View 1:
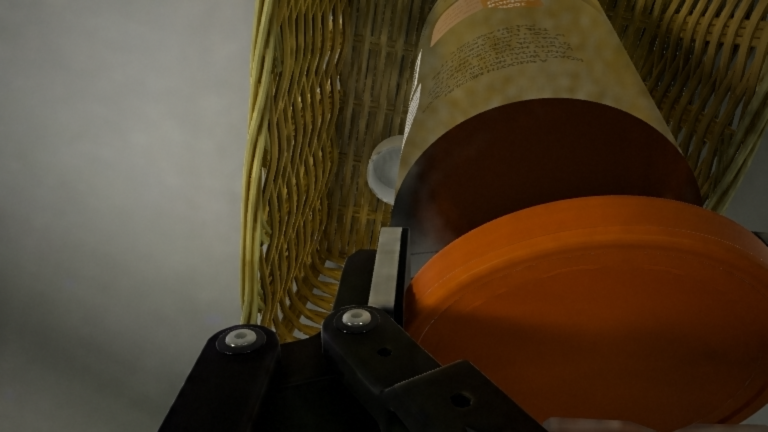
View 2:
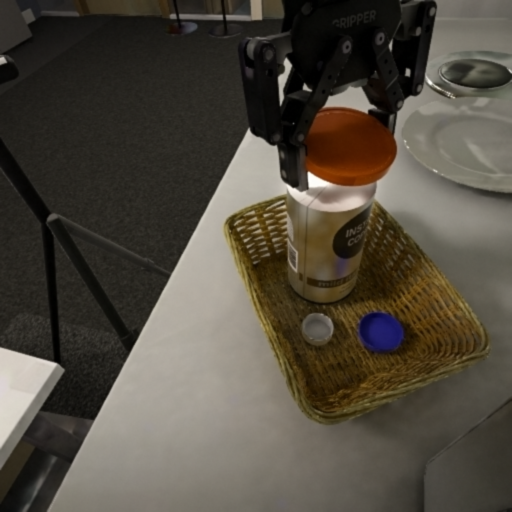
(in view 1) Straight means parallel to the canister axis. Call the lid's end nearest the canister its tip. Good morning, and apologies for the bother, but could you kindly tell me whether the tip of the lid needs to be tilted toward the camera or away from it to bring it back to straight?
Away

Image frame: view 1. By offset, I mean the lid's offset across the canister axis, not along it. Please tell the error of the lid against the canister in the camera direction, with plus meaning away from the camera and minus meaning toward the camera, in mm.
+3.7 mm

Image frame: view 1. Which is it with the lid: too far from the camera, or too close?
Too far from the camera, 3.7 mm.

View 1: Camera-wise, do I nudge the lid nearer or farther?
nearer

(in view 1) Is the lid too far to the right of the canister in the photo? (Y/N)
Y

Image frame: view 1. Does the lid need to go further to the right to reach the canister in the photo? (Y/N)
N
